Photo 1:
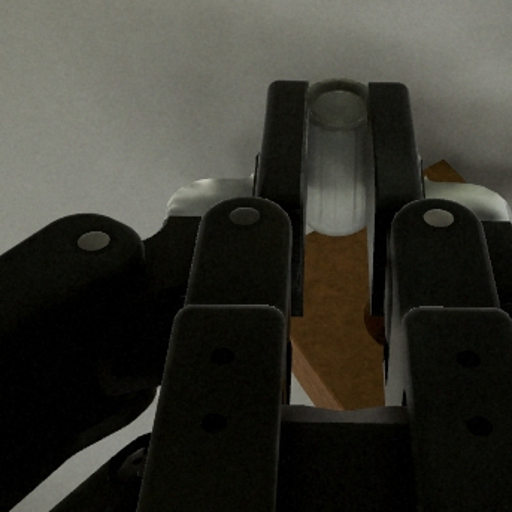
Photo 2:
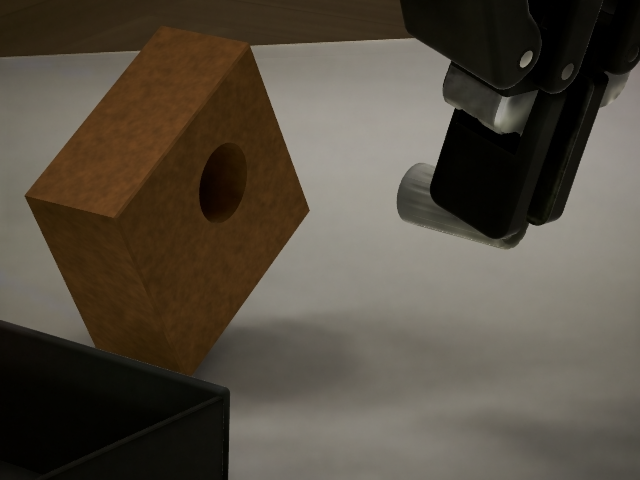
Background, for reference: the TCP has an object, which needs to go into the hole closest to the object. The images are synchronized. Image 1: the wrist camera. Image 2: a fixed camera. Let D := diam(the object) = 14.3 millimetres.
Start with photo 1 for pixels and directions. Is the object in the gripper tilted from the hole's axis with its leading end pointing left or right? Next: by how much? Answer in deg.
left, 7°

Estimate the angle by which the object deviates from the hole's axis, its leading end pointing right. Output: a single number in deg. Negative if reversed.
-7

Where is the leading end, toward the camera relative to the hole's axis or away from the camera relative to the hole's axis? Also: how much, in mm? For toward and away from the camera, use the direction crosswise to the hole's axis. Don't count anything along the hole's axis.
toward, 3.5 mm

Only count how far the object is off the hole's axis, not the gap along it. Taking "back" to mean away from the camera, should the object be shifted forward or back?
back
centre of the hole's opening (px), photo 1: (406, 314)
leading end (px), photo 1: (336, 207)
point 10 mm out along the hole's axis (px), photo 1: (403, 289)
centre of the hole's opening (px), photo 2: (223, 183)
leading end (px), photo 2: (414, 192)
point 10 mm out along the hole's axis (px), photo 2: (258, 191)
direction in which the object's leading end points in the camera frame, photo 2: [-0.77, -0.24, 0.60]
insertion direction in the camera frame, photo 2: [-0.83, -0.20, 0.51]
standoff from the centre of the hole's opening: 45.7 mm
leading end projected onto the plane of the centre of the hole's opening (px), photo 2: (251, 155)
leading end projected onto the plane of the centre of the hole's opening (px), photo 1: (357, 333)
